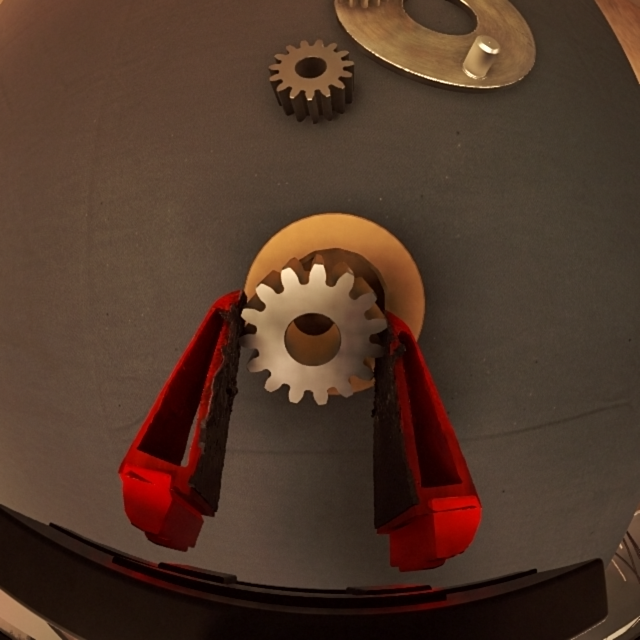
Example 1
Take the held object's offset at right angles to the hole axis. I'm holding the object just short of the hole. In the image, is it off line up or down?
down
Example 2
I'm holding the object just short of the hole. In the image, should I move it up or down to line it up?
up
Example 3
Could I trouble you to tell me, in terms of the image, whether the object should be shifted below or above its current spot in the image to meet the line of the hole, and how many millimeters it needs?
Above, 3 mm
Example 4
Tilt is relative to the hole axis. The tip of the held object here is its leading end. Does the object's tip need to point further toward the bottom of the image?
Yes
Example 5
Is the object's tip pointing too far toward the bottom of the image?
No
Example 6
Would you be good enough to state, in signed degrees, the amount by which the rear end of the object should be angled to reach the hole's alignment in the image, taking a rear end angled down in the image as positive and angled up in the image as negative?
-11°
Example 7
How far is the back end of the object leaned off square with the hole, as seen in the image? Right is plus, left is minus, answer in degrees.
5°
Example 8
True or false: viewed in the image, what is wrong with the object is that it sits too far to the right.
False
